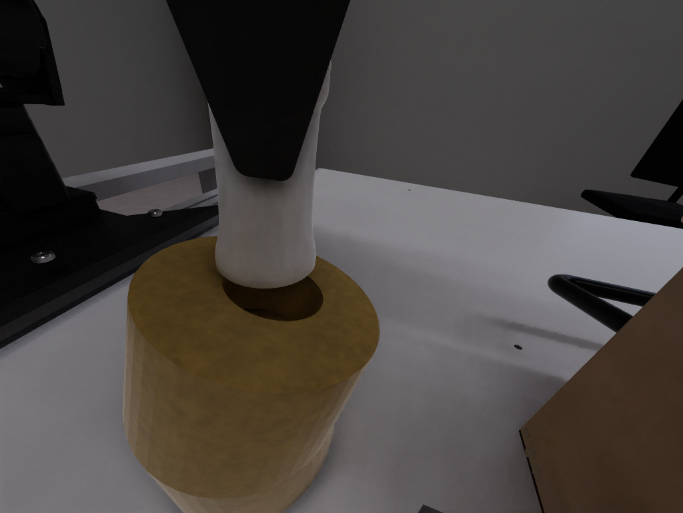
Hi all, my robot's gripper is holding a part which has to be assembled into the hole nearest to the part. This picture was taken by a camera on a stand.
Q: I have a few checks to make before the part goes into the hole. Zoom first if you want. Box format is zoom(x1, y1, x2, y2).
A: zoom(140, 190, 370, 420)
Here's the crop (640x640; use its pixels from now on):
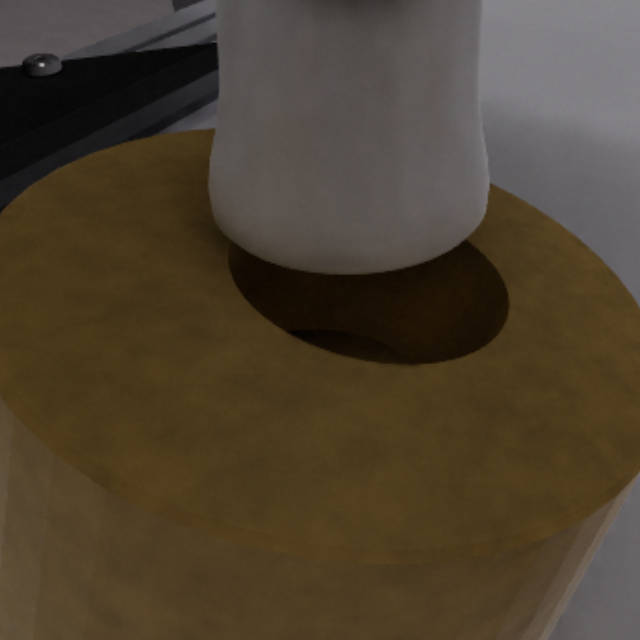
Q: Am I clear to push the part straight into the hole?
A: Not yet. Tilt the part's back end 14° right and 3° away from the camera, pivoting on its leading end. Move the part 4 mm right and 6 mm towards the camera. Then push it straight in.
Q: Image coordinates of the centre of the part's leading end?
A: (356, 205)
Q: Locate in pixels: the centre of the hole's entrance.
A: (378, 269)
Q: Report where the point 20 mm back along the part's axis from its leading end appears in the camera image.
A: (355, 38)
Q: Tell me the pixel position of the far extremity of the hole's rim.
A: (394, 206)
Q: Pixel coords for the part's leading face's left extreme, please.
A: (220, 196)
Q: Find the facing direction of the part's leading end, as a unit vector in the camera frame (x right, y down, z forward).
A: [-0.13, 0.88, 0.45]
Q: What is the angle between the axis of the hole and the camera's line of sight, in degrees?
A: 57°
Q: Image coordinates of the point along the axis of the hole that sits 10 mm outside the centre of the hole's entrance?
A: (402, 193)
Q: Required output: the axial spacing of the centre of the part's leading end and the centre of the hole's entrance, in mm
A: 4 mm
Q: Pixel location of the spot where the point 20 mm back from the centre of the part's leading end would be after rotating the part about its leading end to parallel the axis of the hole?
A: (402, 46)
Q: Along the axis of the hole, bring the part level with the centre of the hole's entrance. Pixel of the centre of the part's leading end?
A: (349, 232)
